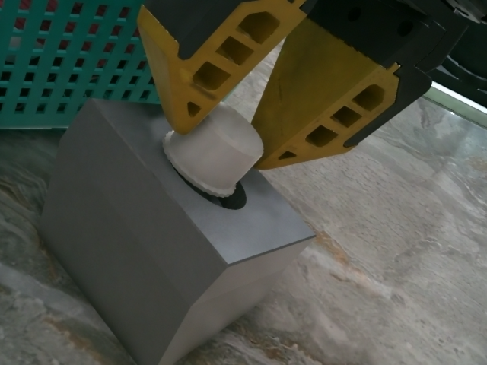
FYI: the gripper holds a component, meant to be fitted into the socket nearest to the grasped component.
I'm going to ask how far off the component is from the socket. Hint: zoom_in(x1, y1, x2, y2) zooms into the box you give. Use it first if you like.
zoom_in(110, 80, 270, 240)
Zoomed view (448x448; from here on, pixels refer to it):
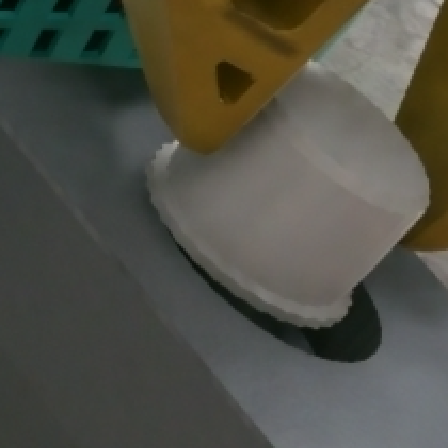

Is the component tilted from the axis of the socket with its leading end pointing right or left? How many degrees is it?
left, 1.4 degrees

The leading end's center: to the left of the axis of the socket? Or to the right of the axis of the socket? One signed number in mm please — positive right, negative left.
-4.7

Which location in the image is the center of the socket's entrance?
(272, 262)

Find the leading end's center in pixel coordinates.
(248, 236)

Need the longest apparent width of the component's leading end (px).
249 px

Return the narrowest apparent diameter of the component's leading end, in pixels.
102 px

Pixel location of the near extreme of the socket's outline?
(235, 309)

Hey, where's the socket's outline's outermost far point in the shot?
(305, 221)

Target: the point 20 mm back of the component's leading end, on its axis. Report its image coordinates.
(341, 129)

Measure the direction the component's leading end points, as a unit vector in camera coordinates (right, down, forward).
[-0.63, 0.68, 0.39]

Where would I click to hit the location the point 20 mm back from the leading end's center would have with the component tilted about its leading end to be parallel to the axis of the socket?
(339, 126)
